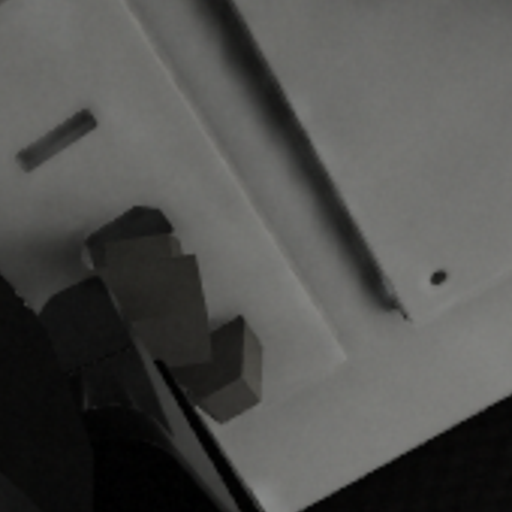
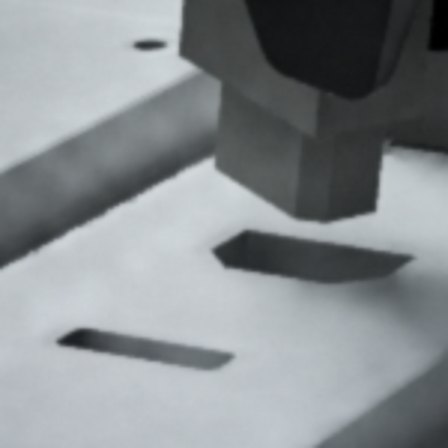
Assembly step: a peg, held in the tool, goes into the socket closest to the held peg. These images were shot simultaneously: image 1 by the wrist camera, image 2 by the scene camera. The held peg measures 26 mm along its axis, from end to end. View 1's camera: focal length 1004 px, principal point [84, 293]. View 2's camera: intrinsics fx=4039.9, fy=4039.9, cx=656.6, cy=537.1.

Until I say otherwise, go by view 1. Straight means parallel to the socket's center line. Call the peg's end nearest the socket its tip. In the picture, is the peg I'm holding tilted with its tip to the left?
No
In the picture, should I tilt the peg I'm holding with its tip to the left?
Yes
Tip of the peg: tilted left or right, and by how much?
Right by 9°
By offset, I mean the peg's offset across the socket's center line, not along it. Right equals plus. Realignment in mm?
-1.8 mm
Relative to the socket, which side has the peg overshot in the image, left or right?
Right
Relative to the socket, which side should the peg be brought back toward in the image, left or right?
Left
